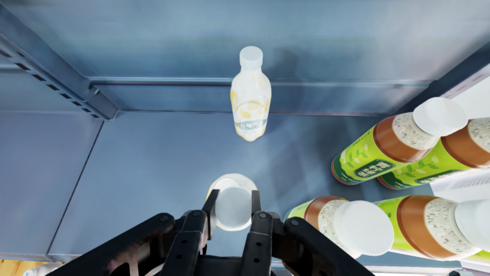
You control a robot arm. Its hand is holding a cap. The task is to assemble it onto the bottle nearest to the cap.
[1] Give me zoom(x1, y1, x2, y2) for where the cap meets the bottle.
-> zoom(190, 150, 290, 250)
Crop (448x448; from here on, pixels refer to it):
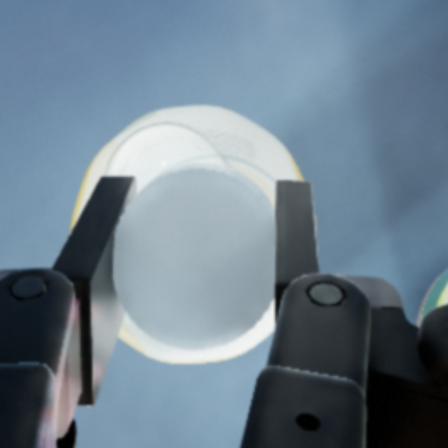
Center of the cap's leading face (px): (202, 245)
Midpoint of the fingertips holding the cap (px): (206, 226)
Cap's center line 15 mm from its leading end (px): (195, 259)
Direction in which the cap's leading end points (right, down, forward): [0.02, 0.21, 0.98]
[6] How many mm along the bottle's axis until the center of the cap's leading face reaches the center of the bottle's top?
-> Unclear when looking along the axis: about 0 to 12 mm. A side view would help.
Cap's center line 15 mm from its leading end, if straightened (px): (195, 238)
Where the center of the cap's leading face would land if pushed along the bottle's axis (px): (204, 248)
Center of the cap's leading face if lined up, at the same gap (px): (159, 178)
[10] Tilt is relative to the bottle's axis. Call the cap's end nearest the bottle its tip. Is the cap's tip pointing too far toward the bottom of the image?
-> No
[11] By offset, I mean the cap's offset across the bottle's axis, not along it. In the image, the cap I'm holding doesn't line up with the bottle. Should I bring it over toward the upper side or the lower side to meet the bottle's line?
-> upper
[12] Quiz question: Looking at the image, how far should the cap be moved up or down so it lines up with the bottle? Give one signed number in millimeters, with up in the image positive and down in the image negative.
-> +12.3 mm
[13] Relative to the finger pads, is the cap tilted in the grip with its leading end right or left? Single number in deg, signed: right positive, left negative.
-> -1
